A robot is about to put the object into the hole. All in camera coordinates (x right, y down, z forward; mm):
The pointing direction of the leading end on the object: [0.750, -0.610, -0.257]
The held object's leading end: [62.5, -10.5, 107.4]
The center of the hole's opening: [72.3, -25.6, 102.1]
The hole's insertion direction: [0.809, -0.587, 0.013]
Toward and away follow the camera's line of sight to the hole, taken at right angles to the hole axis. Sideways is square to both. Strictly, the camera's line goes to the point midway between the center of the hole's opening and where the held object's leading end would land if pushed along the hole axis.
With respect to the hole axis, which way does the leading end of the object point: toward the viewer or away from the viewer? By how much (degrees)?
16 degrees toward
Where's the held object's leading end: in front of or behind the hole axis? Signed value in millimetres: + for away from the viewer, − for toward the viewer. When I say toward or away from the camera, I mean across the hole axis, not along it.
7.0
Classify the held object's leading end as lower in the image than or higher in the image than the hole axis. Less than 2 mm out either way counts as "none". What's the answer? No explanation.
lower
